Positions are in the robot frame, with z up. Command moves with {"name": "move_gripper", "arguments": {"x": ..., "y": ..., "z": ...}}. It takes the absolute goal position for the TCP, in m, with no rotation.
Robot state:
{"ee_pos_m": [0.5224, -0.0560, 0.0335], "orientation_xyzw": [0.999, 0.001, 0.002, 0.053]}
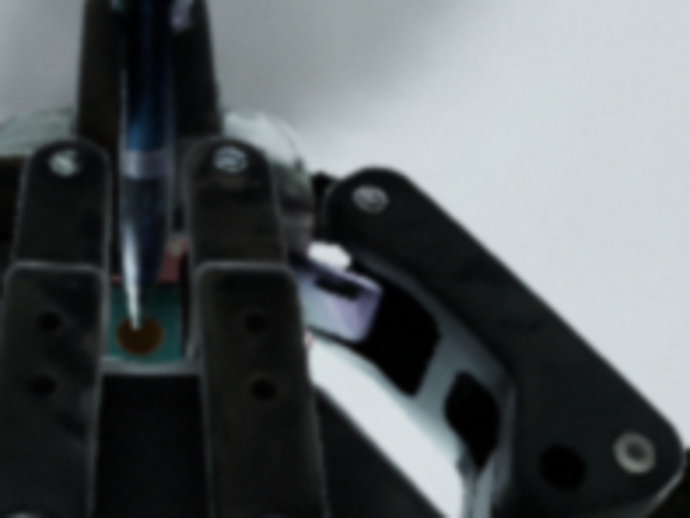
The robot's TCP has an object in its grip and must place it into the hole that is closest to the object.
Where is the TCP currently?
[0.5224, -0.0560, 0.0335]
